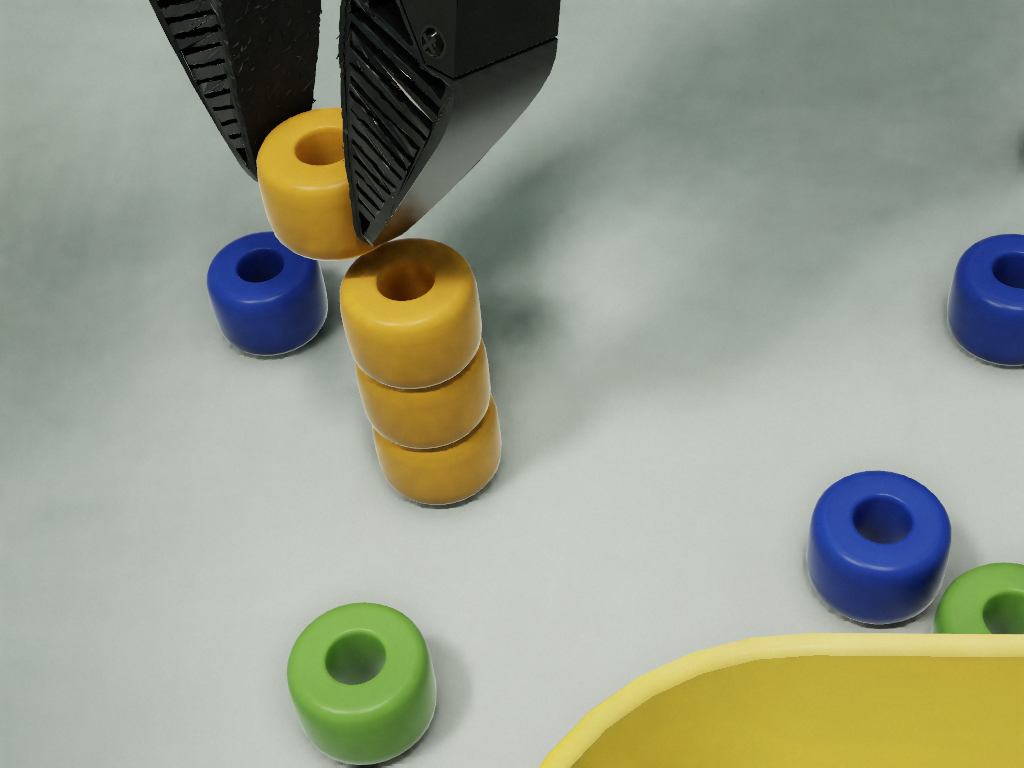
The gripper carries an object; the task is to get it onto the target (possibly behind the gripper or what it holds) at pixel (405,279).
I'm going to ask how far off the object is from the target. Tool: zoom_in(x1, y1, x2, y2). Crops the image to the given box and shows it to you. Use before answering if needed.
zoom_in(190, 60, 650, 520)
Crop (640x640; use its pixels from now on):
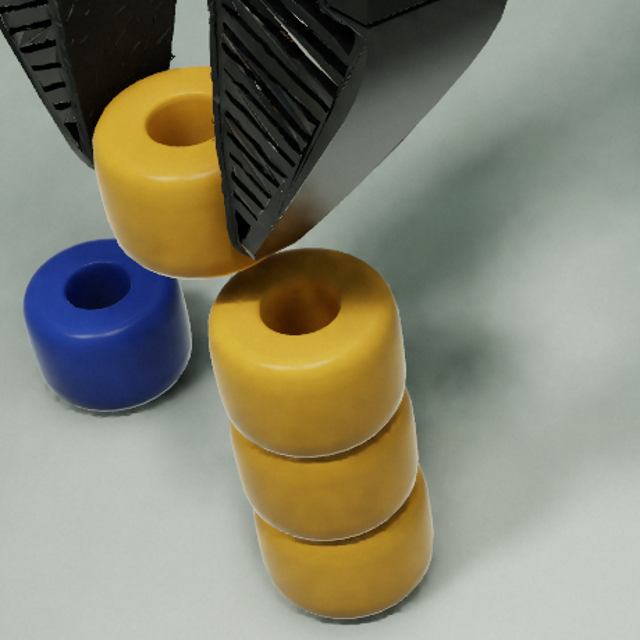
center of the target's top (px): (299, 304)
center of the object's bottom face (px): (208, 223)
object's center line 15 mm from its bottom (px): (191, 142)
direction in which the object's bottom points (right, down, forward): [0.07, 0.68, 0.73]
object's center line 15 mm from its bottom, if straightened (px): (191, 142)
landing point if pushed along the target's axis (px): (214, 252)

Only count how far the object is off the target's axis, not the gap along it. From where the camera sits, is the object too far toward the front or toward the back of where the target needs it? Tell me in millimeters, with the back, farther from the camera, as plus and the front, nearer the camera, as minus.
+15 mm

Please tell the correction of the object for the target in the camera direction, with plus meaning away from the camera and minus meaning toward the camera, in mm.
-15 mm

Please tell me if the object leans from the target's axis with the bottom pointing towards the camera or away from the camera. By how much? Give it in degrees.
towards, 1°

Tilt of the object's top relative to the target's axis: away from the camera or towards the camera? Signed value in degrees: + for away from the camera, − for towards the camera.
1
